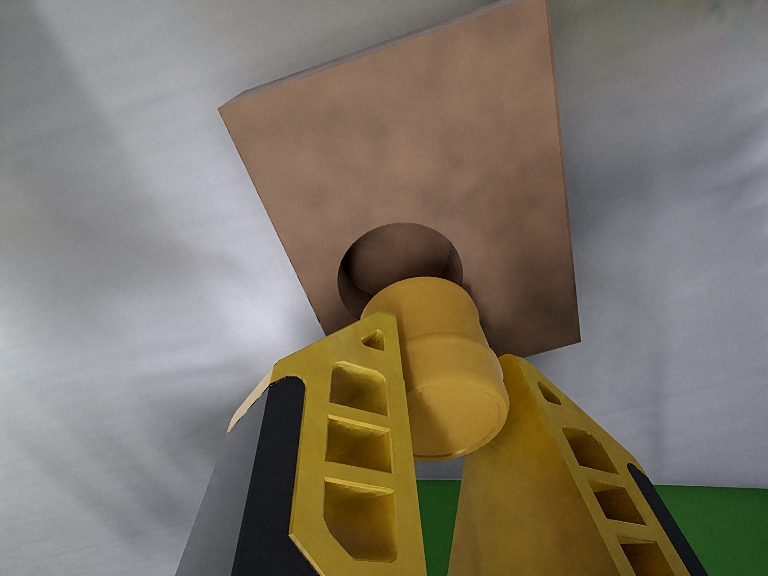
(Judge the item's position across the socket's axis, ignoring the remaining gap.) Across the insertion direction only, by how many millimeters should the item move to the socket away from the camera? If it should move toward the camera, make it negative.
-9 mm
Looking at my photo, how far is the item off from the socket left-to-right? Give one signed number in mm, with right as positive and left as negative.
+2 mm
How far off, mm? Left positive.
-2 mm
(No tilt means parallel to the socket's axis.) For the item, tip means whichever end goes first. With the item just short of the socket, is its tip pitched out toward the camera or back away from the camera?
Out toward the camera
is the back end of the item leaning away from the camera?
yes
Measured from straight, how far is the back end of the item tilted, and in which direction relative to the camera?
7°, away from the camera
